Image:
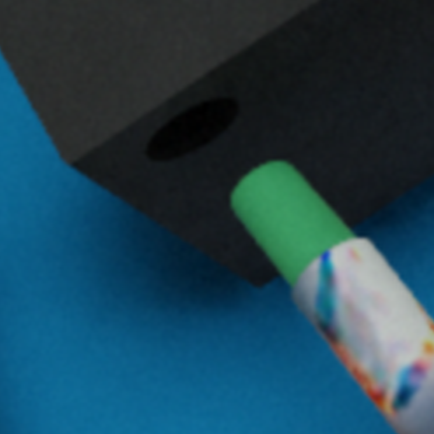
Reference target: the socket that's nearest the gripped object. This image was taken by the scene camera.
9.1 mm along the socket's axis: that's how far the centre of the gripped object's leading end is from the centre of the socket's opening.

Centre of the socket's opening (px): (192, 129)
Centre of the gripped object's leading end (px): (257, 181)
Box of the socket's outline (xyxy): [145, 97, 239, 161]
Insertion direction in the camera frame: [-0.51, -0.81, 0.30]
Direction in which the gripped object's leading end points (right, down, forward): [-0.59, -0.73, 0.36]
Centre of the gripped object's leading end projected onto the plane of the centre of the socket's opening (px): (213, 108)
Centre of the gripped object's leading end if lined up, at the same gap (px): (236, 203)
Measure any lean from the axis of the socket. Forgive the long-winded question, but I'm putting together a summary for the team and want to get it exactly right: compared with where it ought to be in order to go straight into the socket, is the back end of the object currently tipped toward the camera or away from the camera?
Toward
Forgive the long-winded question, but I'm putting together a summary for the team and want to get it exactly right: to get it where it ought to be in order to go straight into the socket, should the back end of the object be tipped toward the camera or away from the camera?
Away
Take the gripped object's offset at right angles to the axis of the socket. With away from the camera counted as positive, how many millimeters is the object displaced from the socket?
-2.1 mm
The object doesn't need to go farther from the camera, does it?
Yes, it does.
